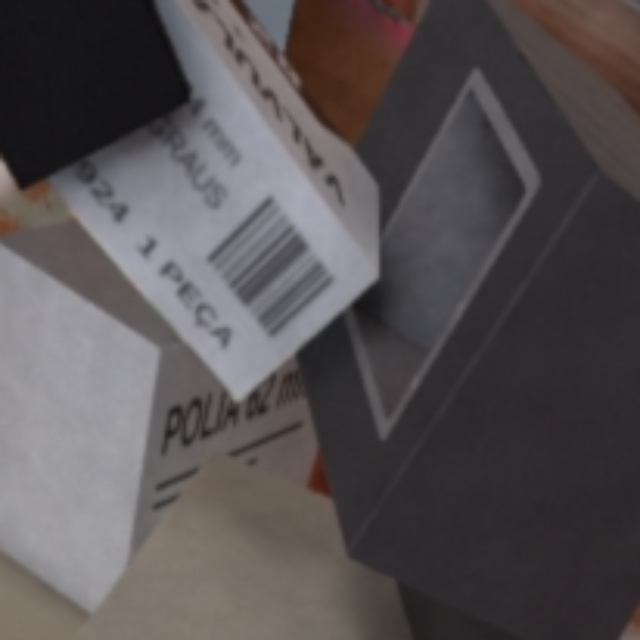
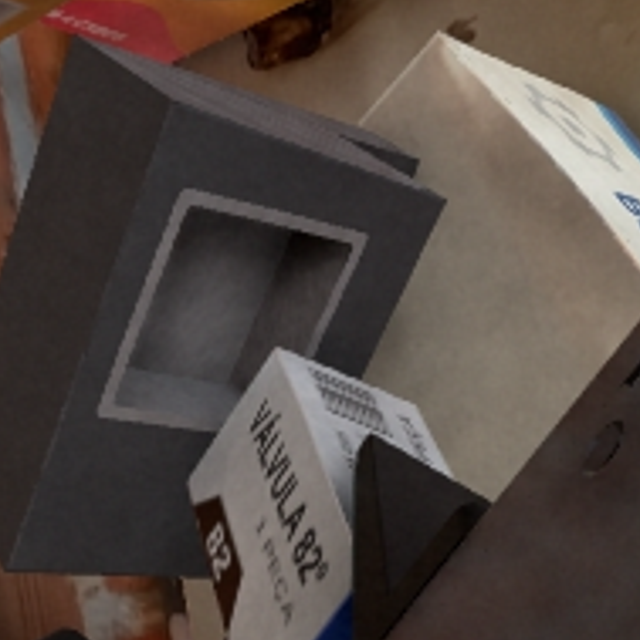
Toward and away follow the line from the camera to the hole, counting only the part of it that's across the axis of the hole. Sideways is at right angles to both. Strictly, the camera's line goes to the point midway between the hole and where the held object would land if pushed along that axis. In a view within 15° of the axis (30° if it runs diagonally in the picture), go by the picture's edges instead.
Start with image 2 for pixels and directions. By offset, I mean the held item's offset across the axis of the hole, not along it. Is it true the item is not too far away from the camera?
No
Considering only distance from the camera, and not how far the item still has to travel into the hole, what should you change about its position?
Move it closer to the camera
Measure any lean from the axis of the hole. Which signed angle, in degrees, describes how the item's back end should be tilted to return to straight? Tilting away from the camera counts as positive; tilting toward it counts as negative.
+14.7°
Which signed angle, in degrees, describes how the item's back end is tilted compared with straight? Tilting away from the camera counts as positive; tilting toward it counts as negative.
-14.7°
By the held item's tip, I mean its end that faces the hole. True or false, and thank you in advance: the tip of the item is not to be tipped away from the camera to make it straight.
True
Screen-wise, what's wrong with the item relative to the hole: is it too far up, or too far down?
It's too far down on the screen.
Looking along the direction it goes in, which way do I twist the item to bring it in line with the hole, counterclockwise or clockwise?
Twist it 6.3° counterclockwise.
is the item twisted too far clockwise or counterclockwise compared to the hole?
clockwise
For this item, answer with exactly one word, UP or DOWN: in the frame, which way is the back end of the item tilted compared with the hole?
DOWN
